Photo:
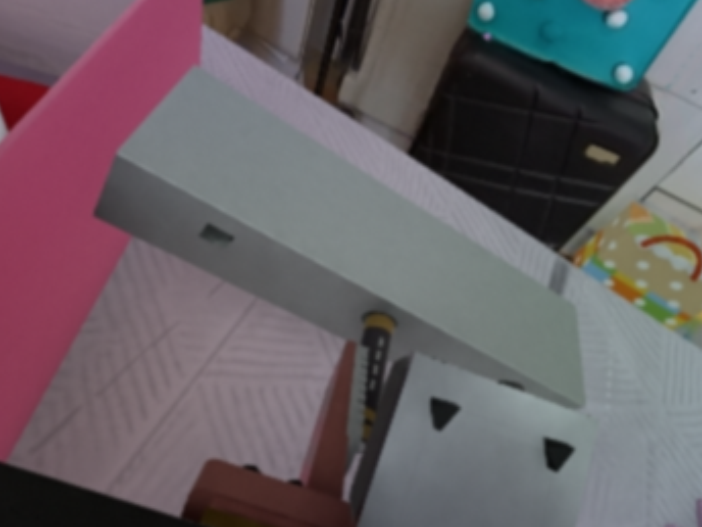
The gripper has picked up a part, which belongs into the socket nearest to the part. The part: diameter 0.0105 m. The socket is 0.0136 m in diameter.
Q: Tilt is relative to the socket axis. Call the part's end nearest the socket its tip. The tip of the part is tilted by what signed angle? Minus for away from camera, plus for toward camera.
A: -7°
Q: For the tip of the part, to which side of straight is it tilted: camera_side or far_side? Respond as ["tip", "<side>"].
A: ["tip", "far_side"]
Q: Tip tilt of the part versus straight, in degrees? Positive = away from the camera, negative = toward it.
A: +7°
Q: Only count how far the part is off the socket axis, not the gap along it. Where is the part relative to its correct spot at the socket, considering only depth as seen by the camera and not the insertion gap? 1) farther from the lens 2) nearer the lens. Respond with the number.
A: 2
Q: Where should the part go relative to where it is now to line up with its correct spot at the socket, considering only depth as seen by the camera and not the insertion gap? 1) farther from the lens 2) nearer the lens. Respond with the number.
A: 1
